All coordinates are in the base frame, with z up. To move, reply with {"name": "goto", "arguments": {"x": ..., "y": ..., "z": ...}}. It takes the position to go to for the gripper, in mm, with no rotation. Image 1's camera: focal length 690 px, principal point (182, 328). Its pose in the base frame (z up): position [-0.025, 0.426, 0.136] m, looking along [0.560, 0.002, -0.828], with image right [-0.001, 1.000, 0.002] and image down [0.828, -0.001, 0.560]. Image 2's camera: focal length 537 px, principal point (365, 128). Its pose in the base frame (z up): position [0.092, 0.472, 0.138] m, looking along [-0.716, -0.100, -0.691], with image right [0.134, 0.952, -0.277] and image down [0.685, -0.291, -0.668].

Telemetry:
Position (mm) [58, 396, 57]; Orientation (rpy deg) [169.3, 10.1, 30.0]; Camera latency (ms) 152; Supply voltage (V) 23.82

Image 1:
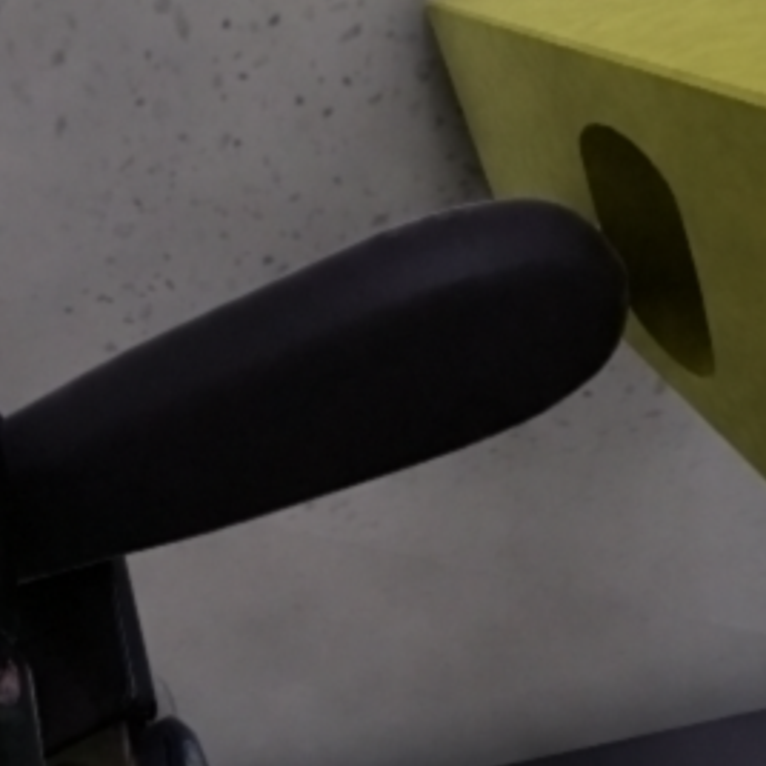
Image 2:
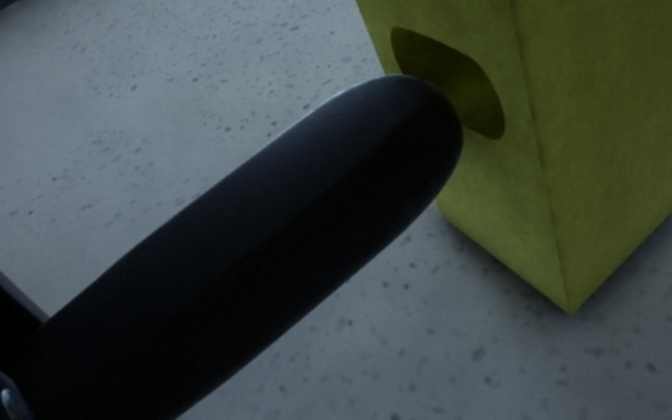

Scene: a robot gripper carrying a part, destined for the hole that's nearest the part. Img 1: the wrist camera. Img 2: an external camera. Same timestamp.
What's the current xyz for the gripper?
[58, 396, 57]

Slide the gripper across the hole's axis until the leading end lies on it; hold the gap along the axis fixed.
{"name": "goto", "arguments": {"x": 57, "y": 395, "z": 59}}
